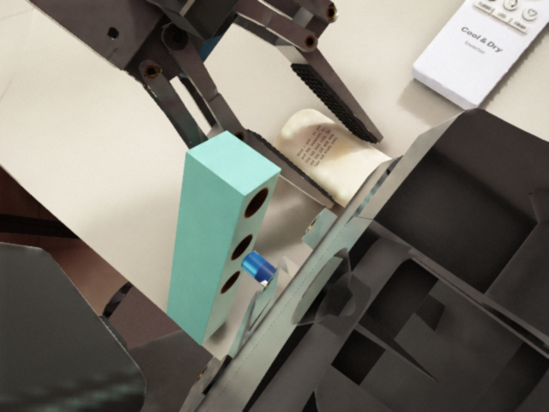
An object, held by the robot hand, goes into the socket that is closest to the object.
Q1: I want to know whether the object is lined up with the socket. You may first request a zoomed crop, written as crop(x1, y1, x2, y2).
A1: crop(200, 210, 300, 310)
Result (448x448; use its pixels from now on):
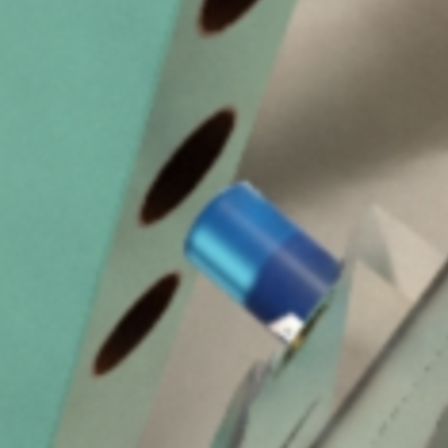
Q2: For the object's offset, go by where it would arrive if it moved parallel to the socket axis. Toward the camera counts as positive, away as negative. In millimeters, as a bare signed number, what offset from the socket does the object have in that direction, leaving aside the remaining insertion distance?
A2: 7.1
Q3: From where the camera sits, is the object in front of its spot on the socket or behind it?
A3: in front
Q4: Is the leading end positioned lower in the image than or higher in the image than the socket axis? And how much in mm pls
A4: lower, 2.6 mm
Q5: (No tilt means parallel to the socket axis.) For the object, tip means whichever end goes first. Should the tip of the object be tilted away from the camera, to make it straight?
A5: No
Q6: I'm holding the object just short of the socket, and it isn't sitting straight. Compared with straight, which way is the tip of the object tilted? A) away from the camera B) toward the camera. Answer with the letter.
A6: A
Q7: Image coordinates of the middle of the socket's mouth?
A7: (188, 167)
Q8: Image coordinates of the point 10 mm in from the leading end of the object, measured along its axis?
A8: (281, 275)
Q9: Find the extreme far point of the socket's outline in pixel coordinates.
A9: (202, 179)
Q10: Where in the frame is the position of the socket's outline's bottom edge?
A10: (143, 223)
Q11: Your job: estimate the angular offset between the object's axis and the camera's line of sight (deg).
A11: 71 degrees
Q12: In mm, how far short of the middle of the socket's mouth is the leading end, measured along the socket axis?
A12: 7.7 mm
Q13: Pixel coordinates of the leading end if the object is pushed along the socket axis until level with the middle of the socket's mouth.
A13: (160, 174)
